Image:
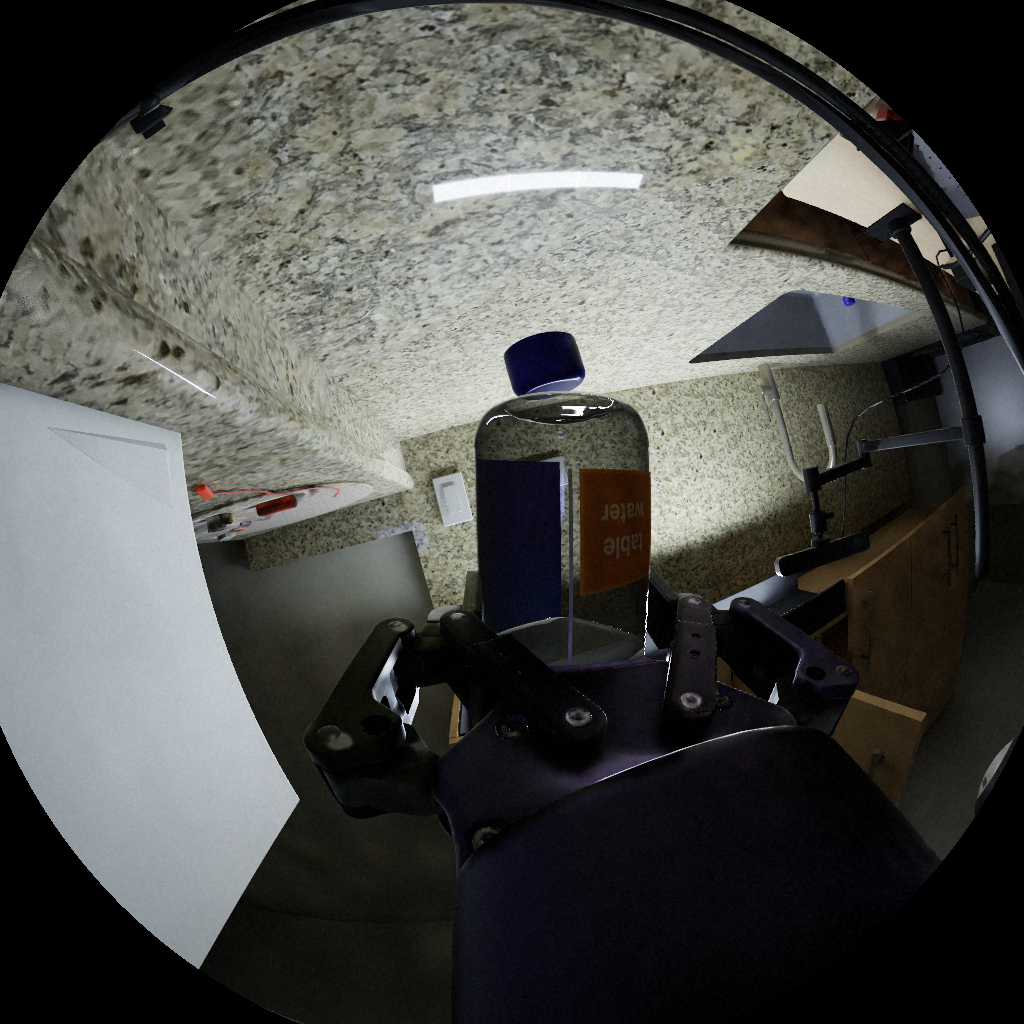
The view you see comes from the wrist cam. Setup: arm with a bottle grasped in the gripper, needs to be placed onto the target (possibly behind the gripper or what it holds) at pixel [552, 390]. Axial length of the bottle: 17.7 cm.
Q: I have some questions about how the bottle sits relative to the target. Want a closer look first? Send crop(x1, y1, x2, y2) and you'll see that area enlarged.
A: crop(410, 360, 770, 720)
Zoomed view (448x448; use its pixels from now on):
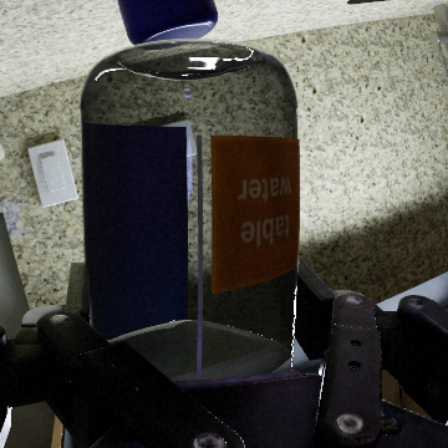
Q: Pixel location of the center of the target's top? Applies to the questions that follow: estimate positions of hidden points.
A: [176, 38]
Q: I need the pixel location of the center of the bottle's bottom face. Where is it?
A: [187, 57]
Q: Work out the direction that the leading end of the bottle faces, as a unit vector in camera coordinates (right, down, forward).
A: [-0.02, -1.00, -0.06]
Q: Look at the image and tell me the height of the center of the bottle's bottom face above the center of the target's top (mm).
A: 7.1 mm
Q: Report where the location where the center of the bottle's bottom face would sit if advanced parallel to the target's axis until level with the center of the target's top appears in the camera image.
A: [181, 37]
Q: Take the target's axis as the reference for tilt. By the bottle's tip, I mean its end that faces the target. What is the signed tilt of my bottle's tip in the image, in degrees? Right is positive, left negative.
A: 13.7°
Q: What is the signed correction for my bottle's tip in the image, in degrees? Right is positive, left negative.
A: -13.7°
